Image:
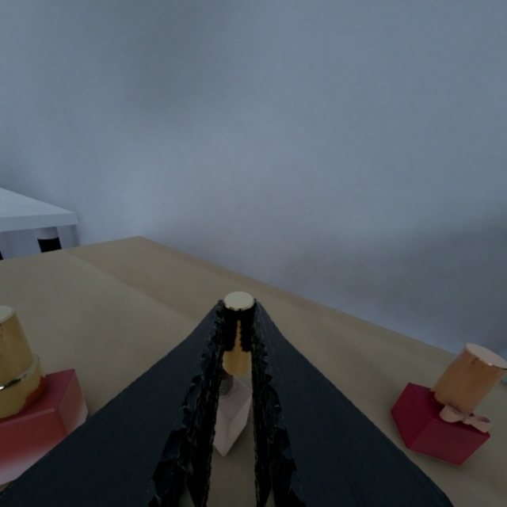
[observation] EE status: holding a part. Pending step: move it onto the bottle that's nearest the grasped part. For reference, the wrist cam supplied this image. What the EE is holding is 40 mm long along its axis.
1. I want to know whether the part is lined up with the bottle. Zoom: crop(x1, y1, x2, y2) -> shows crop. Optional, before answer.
crop(190, 290, 300, 400)
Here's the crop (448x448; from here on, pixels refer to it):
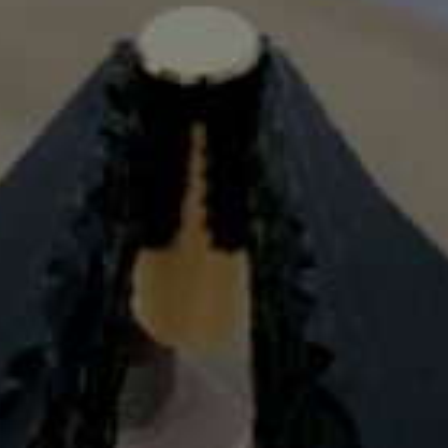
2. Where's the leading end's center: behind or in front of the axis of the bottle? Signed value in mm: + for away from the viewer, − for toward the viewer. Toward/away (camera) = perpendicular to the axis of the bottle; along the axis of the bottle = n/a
1
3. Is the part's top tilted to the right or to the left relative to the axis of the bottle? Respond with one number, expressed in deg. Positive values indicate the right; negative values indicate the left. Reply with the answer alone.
-5
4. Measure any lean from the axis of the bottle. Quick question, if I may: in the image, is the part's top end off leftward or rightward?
It is off 5° leftward.
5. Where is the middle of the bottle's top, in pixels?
(139,342)
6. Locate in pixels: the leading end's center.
(193,289)
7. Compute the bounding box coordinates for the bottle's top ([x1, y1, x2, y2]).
[101, 307, 177, 381]
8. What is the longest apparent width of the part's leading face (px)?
122
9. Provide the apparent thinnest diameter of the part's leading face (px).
110
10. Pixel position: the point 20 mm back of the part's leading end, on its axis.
(195,172)
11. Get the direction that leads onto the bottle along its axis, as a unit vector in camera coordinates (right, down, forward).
[-0.13, 0.93, 0.35]
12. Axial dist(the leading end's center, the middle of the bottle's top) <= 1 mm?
no
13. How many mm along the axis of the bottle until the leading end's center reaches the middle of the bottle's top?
10 mm
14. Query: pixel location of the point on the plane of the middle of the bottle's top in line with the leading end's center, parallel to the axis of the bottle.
(185,343)
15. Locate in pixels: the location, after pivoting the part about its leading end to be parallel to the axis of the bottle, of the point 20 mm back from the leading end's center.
(210,173)
